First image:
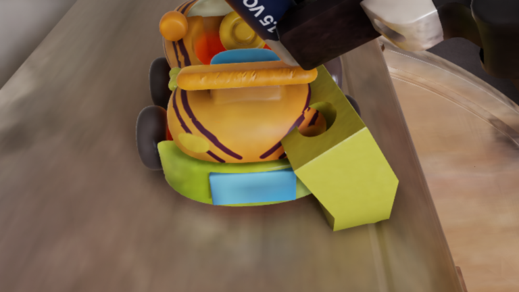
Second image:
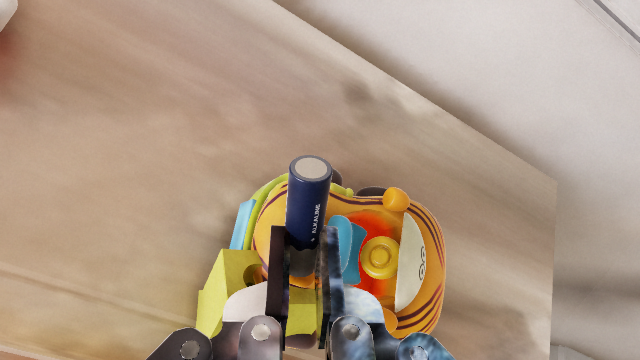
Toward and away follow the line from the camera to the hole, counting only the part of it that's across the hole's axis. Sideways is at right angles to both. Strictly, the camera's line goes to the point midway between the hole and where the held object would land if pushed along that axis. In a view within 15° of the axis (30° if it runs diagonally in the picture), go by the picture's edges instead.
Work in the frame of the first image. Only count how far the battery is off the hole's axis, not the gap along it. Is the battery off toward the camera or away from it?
away
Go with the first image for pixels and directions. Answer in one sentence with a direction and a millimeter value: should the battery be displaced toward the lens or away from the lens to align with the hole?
It should be displaced 7 mm toward the lens.
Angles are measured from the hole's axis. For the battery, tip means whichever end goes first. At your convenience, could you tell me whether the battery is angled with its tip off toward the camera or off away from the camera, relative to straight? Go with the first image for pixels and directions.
Away
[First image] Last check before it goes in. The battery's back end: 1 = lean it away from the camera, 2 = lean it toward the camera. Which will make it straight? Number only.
1
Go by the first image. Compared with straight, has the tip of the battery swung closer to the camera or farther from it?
farther
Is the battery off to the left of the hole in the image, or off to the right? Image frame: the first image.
It's off to the right.
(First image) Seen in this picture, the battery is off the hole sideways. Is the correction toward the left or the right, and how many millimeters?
Toward the left, 9 mm
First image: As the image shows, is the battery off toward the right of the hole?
Yes
